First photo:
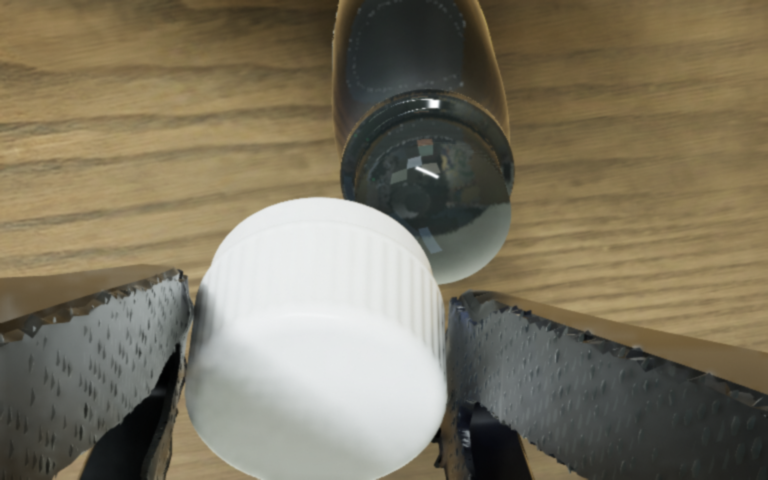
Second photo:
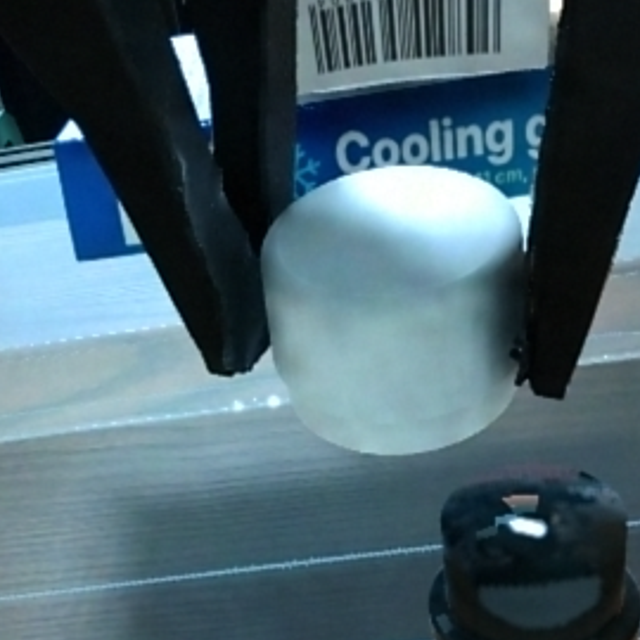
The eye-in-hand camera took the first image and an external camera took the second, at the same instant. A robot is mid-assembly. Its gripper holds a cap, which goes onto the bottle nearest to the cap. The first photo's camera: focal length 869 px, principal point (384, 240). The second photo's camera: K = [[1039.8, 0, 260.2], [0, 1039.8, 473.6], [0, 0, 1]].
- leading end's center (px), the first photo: (322, 288)
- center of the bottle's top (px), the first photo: (432, 218)
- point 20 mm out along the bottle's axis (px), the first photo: (441, 287)
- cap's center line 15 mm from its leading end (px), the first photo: (318, 371)
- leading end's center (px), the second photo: (401, 374)
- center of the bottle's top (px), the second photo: (532, 517)
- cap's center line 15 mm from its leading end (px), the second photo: (391, 275)
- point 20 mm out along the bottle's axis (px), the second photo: (530, 390)
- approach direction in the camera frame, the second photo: [0.16, 0.79, 0.59]
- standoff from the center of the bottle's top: 22.0 mm
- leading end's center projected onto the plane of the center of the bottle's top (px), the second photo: (414, 510)
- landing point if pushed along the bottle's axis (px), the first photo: (329, 211)
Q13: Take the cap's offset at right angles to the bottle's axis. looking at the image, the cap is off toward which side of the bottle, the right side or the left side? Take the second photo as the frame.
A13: the left side
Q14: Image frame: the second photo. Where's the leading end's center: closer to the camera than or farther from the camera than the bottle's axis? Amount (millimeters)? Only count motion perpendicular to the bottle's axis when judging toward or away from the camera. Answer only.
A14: 2.5 mm farther
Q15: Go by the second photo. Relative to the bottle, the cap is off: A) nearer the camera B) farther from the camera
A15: B
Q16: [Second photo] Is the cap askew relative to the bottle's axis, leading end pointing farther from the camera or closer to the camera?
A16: farther
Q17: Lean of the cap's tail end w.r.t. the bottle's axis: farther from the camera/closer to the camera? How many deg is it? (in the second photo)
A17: 8° closer
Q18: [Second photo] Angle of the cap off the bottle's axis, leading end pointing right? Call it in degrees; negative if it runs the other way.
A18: 0
